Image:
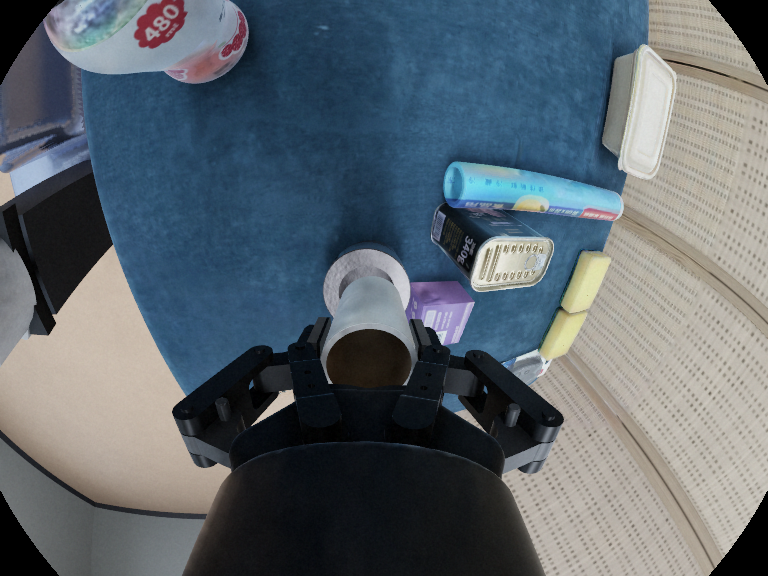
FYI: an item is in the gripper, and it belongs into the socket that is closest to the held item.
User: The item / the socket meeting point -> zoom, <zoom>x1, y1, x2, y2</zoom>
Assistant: <zoom>220, 230, 420, 430</zoom>
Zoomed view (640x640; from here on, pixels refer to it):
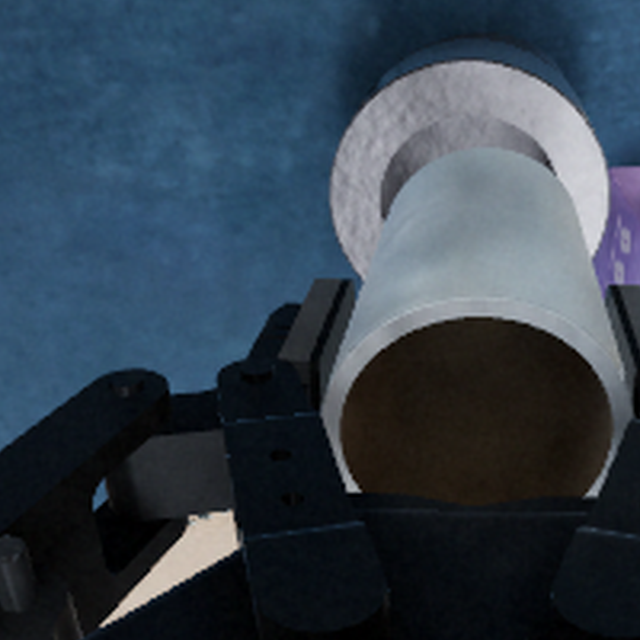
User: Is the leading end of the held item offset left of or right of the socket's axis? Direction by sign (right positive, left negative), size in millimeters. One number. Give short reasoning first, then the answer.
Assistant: Leading end at [482, 239], socket at [469, 200]
Gap along the axis ≈ 37.7 mm
Pushed straight in, it lands at [483, 195]
Its miss has a component of 14.1 px right
Scale that way ≈ 3.58 px/mm
Offset = 14.1 / 3.58 = 3.9 mm
So: 3.9
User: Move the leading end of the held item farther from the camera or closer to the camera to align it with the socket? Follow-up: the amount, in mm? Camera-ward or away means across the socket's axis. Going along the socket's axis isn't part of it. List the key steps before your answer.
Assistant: Leading end at [482, 239], socket at [469, 200]
Gap along the axis ≈ 37.7 mm
Pushed straight in, it lands at [483, 195]
Its miss has a component of 5.7 px closer to the camera
Scale that way ≈ 3.43 px/mm
Offset = 5.7 / 3.43 = 1.7 mm
So: farther, 1.7 mm
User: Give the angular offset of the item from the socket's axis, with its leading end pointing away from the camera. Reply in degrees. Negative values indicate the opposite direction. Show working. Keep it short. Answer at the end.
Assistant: If it were straight, the item would be seen about 19° from end-on
It's seen about 18° from end-on
Its rear end leans 19 - 18 = 1° closer to the camera, so its leading end points farther from the camera
So: 1
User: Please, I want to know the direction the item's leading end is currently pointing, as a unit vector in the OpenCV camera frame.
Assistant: [-0.03, -0.26, 0.97]
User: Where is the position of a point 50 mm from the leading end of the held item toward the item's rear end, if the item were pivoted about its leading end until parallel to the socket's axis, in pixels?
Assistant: [479, 323]
